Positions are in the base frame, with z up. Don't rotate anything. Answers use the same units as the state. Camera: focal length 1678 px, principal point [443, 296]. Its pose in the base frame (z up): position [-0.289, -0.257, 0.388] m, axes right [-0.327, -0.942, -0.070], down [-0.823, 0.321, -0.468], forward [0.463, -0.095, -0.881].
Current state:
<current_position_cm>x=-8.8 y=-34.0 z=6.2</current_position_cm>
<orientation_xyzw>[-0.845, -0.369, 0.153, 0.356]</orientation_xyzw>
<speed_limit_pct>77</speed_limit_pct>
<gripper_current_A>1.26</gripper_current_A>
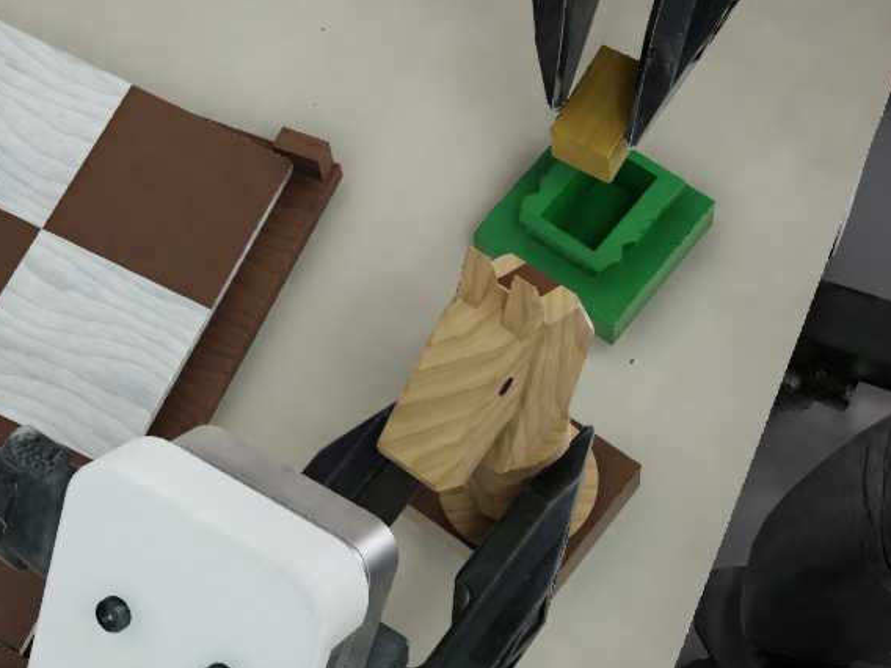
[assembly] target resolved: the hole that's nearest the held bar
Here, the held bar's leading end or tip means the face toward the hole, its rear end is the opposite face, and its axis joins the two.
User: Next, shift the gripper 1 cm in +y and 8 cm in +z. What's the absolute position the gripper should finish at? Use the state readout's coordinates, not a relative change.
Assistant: x=-8.8 y=-33.0 z=14.2
